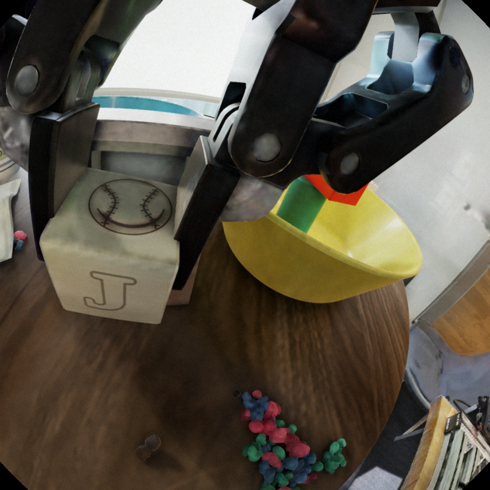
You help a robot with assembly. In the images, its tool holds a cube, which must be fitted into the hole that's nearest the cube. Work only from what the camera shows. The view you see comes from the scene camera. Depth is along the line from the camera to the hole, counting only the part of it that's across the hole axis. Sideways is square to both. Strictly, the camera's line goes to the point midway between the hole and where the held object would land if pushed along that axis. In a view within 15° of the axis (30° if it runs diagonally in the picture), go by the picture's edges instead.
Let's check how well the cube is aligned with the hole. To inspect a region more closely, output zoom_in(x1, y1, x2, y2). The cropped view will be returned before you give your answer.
zoom_in(20, 140, 270, 390)
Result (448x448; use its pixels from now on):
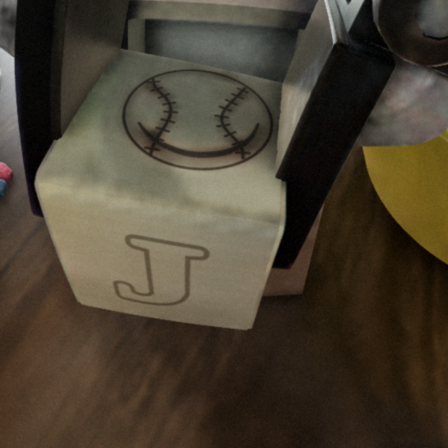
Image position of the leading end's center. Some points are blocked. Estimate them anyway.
(192, 132)
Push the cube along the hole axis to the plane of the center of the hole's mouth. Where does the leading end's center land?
(194, 116)
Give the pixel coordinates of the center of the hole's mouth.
(213, 104)
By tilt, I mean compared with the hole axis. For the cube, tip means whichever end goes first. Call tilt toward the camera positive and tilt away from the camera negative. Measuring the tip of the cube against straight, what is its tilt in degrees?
+4.1°
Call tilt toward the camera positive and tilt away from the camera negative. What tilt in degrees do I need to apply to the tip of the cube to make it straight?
-4.1°
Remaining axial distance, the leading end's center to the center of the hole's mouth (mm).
5 mm
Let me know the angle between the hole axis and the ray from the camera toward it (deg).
31.9°
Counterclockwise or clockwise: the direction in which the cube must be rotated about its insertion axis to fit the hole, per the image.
counterclockwise
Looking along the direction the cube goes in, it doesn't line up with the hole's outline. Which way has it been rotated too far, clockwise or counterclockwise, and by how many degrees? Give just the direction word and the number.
clockwise 6.2
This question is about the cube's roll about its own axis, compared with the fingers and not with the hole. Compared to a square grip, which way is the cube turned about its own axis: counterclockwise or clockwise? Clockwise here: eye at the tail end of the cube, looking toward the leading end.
Counterclockwise
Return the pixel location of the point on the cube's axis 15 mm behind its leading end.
(174, 193)
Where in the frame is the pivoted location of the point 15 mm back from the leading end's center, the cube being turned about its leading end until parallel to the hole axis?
(186, 189)
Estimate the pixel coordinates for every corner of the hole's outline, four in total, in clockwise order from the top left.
(127, 18), (314, 30), (286, 171), (137, 169)
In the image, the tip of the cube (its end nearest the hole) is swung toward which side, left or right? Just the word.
right
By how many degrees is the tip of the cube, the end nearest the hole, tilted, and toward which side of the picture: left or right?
7.3° to the right
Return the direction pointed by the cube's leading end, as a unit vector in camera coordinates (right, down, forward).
[-0.18, -0.72, 0.66]
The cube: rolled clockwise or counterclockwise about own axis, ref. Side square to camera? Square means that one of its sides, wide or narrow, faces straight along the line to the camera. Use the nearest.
Counterclockwise
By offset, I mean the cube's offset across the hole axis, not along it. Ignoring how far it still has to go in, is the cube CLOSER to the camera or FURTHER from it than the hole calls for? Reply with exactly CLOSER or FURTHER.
FURTHER
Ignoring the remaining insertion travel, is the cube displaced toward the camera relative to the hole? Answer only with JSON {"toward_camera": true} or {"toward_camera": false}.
{"toward_camera": false}
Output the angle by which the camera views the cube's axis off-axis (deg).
40.9°
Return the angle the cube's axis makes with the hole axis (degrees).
8.4°
